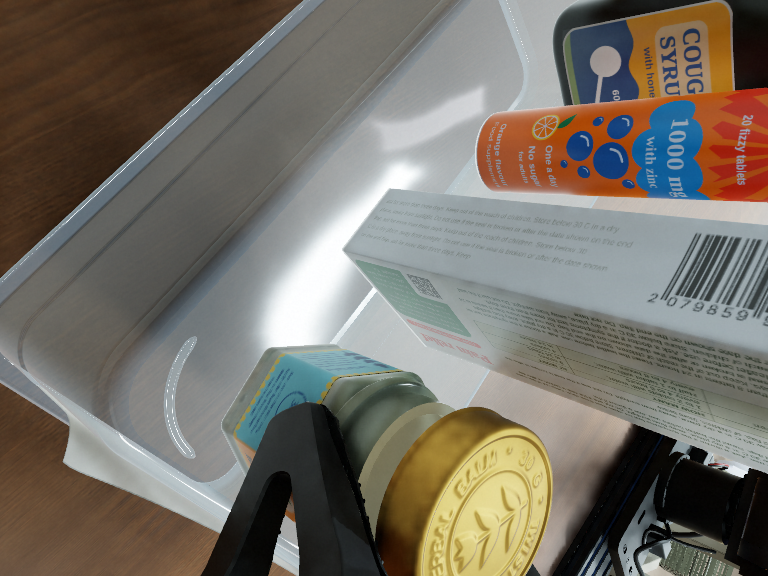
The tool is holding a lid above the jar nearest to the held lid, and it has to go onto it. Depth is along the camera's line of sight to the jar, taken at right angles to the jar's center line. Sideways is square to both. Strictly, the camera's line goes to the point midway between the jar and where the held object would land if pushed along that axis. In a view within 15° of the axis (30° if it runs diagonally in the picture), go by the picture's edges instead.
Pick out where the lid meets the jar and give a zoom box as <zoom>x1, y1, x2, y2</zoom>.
<zoom>300, 256, 620, 576</zoom>
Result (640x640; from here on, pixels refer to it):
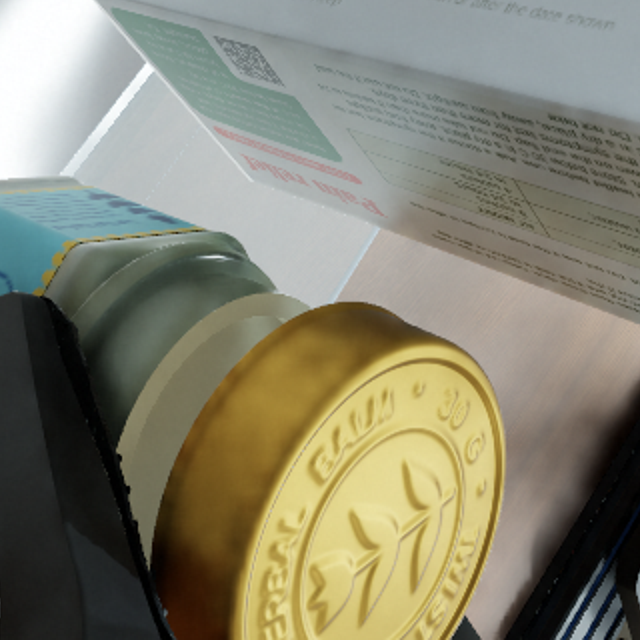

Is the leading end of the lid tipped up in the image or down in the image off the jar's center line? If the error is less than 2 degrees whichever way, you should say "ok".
ok

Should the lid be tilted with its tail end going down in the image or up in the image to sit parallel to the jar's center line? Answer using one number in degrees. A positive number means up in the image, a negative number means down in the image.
1

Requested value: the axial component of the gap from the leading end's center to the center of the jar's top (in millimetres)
10

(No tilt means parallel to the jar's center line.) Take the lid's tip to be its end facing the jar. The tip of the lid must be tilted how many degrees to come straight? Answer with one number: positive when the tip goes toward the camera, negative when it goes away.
+3°

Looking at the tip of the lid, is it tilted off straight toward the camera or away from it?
Away

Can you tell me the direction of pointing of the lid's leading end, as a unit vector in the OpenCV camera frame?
[-0.63, -0.15, 0.76]

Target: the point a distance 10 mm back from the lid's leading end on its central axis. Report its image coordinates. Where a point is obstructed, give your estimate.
x=383, y=542

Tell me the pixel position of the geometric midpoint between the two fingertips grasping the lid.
x=177, y=356

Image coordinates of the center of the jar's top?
x=234, y=454

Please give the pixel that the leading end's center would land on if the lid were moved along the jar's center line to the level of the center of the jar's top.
x=235, y=455

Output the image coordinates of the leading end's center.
x=305, y=495

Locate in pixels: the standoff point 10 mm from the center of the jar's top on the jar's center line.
x=306, y=495
